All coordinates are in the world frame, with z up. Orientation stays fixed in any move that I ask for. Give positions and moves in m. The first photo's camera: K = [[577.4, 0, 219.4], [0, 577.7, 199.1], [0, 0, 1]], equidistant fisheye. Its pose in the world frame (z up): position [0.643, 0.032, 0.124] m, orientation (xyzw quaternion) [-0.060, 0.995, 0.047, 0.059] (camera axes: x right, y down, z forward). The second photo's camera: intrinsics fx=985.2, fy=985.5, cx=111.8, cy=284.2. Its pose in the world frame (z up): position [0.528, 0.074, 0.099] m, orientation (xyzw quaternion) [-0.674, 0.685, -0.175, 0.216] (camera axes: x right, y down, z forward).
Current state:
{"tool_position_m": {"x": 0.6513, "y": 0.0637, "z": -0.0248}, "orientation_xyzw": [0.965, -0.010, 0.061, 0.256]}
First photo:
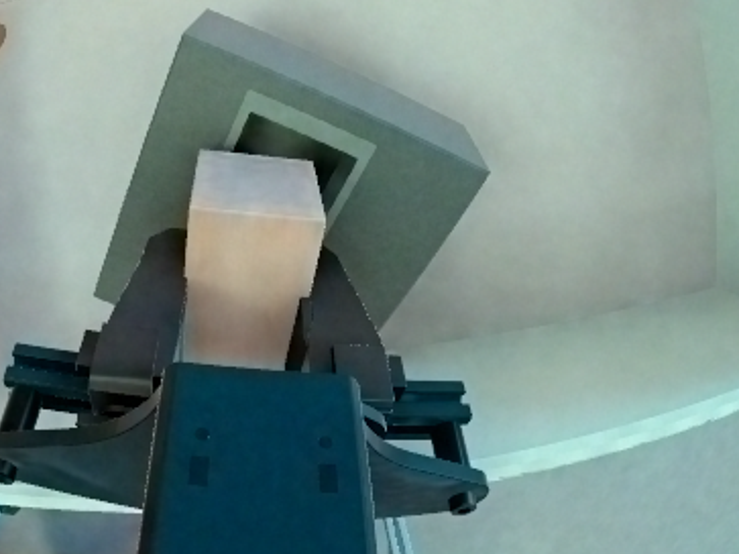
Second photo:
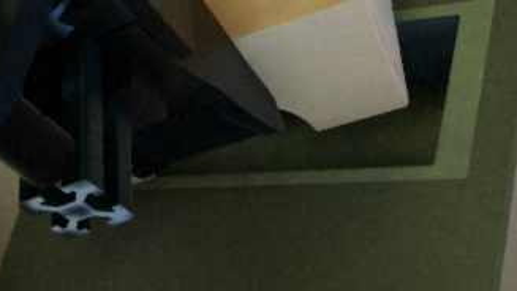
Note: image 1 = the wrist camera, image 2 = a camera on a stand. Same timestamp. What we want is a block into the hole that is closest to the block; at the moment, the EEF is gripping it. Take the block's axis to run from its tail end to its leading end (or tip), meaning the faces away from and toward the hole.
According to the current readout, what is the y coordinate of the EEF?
0.0637 m
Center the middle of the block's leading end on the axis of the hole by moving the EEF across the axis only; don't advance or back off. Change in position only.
{"x": -0.0033, "y": -0.0058, "z": 0.0026}
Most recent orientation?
[0.965, -0.010, 0.061, 0.256]
